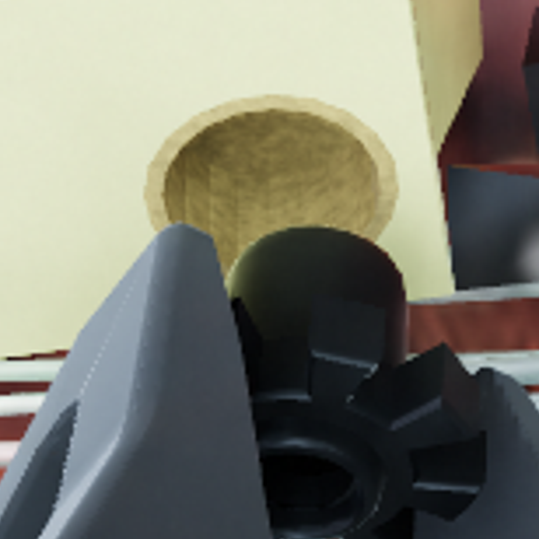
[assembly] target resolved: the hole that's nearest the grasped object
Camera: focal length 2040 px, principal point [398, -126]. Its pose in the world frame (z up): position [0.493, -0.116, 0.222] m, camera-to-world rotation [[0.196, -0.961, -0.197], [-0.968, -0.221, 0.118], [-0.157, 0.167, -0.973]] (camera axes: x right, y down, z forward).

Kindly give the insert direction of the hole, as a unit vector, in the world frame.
[0.35, 0.29, -0.89]
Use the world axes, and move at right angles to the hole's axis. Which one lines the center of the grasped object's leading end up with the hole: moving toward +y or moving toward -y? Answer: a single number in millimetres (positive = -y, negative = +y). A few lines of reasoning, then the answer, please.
Move to the right ≈ -3.4 mm, along [0.23, -0.95, -0.22]
Move further from the camera ≈ 2.2 mm, along [-0.91, -0.12, -0.40]
y: -3.4 × -0.95 + 2.2 × -0.12 = 3.0 mm
=> -3.0
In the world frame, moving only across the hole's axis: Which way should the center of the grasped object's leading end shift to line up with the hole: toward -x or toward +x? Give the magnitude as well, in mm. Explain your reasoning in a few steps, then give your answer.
Move to the right ≈ -3.4 mm, along [0.23, -0.95, -0.22]
Move further from the camera ≈ 2.2 mm, along [-0.91, -0.12, -0.40]
x: -3.4 × 0.23 + 2.2 × -0.91 = -2.8 mm
=> 2.8 mm -x
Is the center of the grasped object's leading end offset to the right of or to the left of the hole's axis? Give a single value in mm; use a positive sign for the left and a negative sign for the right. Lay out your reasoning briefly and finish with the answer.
Leading end at [318, 279], hole at [272, 192]
Gap along the axis ≈ 12.5 mm
Pushed straight in, it lands at [311, 170]
Its miss has a component of 40.8 px to the right
Scale that way ≈ 12.08 px/mm
Offset = 40.8 / 12.08 = 3.4 mm
=> -3.4
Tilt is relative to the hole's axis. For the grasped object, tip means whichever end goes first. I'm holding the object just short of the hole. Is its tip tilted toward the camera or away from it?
Toward the camera.
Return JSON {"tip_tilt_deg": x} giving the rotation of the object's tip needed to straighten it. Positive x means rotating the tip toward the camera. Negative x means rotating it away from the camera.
{"tip_tilt_deg": -3}
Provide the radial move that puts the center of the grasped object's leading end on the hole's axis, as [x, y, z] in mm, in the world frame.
[-2.8, 2.9, -0.1]
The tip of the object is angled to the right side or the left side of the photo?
It is angled to the right side.
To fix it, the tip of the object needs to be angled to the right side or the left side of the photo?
It needs to be angled to the left side.
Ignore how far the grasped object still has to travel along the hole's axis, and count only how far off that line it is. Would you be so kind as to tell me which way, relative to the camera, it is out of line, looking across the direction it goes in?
Toward the camera
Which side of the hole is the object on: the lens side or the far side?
the lens side
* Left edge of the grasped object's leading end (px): [229, 276]
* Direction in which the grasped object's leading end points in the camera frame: [0.05, -0.60, 0.80]
